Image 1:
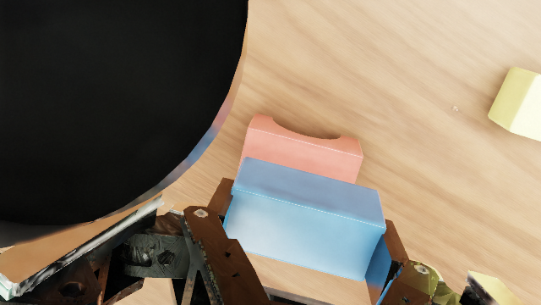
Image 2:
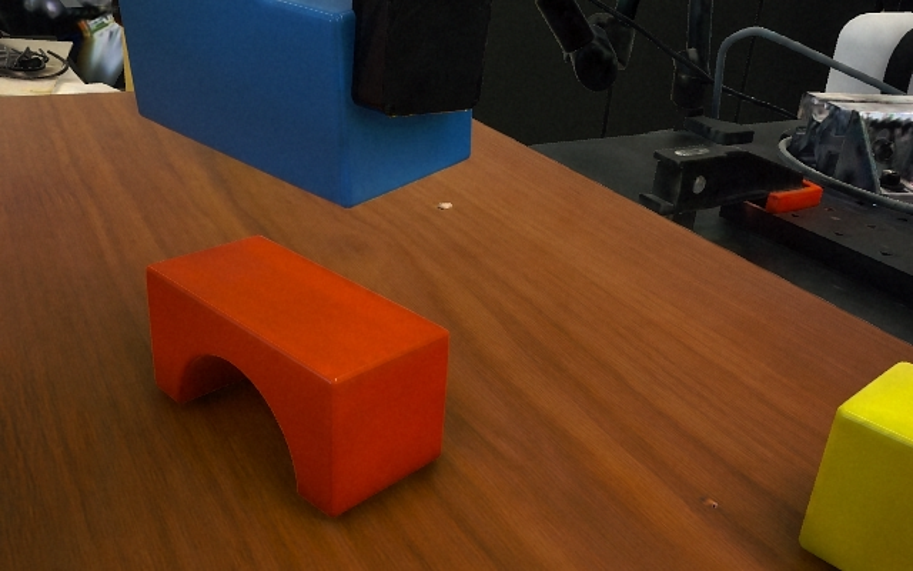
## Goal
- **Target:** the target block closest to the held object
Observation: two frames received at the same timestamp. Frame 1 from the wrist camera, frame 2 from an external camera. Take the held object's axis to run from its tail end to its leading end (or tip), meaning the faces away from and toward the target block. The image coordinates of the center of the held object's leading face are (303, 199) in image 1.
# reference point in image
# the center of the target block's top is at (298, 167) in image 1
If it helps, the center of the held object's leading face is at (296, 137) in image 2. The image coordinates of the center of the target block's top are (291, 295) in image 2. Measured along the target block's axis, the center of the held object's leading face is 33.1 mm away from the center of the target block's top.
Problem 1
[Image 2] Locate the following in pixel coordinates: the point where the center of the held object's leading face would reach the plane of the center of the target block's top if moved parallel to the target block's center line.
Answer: (295, 304)

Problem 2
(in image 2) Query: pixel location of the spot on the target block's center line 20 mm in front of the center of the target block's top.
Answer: (291, 199)

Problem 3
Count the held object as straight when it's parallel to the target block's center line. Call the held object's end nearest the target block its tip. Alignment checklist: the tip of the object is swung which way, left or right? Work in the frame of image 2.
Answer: right

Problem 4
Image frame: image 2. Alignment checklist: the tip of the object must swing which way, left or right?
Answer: left

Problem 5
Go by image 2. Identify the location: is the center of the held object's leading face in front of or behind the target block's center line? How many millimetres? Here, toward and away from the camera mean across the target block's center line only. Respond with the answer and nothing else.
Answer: In front, 4 mm

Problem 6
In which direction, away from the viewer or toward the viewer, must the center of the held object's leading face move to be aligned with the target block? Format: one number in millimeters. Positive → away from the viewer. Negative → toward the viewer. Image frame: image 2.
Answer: 4

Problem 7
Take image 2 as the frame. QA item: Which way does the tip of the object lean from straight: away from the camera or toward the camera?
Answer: The tip leans 5° away from the camera.

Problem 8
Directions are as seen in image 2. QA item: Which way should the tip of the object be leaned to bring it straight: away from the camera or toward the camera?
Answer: The tip should be leaned 5° toward the camera.

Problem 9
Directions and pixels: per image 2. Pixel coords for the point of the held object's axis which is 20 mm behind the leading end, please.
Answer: (284, 22)

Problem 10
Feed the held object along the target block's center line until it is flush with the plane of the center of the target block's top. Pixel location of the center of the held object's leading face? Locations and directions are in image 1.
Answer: (304, 172)

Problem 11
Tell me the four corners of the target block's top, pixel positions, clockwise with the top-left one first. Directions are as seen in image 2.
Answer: (141, 264), (259, 232), (454, 329), (335, 382)

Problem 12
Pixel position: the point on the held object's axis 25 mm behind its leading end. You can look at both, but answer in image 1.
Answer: (300, 232)

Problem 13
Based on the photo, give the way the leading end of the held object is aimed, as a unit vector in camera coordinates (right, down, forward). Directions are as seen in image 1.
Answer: [0.11, -0.42, 0.90]

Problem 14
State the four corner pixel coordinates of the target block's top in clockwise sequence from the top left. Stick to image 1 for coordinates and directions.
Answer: (247, 126), (364, 155), (347, 207), (236, 179)

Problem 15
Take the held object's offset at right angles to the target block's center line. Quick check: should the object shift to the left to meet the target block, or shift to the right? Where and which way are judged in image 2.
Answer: It should shift to the left.
